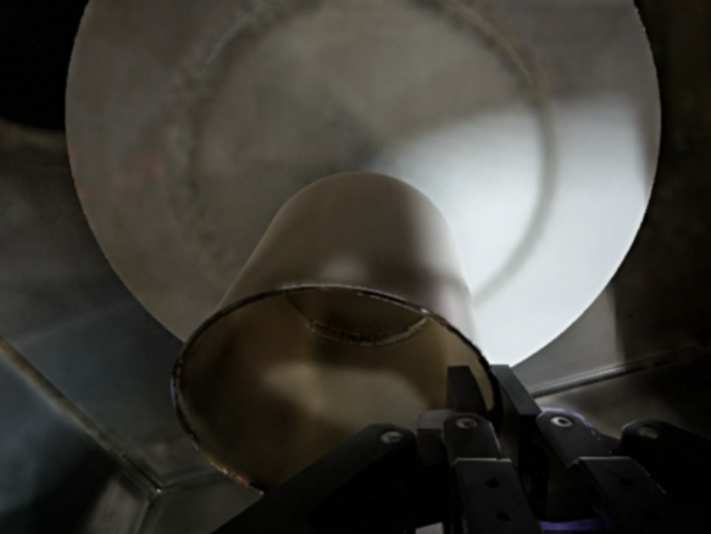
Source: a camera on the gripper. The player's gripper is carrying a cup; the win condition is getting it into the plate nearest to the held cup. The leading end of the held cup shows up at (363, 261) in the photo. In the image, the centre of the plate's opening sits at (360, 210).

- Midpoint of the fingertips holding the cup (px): (476, 394)
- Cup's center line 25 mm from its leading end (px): (361, 298)
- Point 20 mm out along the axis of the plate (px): (359, 235)
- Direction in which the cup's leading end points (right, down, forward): [0.00, -0.60, 0.80]
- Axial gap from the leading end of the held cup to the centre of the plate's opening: 3 mm
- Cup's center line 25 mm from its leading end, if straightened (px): (362, 296)
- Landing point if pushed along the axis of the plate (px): (363, 257)
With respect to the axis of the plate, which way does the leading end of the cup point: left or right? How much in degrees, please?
1 degree right
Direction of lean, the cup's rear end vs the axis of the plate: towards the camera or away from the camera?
Away
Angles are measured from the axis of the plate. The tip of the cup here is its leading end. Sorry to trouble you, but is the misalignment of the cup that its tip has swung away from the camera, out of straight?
No
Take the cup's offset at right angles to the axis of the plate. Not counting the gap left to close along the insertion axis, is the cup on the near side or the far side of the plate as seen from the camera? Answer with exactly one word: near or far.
far
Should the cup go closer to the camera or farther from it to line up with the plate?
Closer
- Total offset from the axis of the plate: 21 mm
